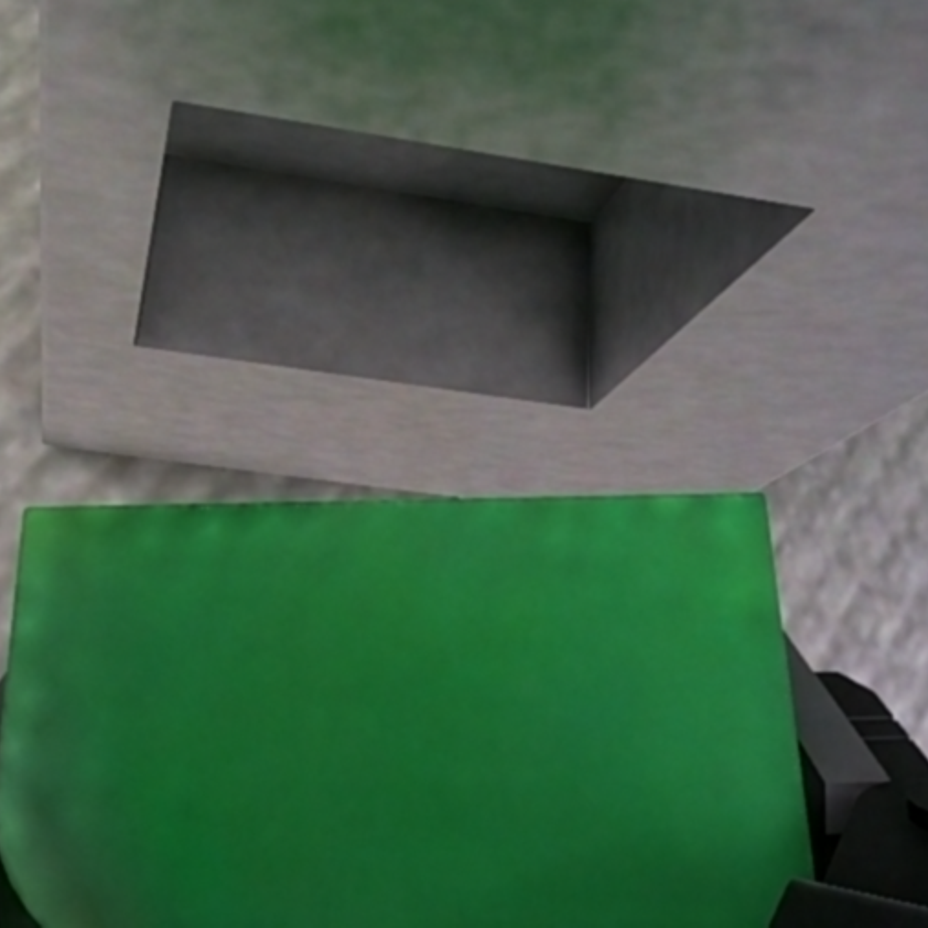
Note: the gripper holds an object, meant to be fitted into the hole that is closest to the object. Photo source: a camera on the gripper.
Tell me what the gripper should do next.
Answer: Tilt the object's tail end 4° left, pivoting on its leading end. Turn it 15° clockwise, as seen from its tail end. Move the object 0.6 mm right. Then guide it straight in.
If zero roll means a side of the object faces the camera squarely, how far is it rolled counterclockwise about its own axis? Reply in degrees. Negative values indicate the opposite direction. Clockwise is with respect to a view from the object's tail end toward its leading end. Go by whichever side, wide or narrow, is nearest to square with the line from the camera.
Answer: +2
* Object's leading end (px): [402, 576]
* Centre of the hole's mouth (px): [425, 287]
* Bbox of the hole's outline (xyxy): [133, 100, 816, 409]
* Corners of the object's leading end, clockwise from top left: [22, 505], [766, 490], [661, 624], [161, 632]
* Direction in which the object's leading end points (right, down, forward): [-0.01, -0.90, 0.43]
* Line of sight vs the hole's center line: 66°
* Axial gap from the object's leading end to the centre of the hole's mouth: 32.9 mm
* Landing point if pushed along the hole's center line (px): [420, 288]
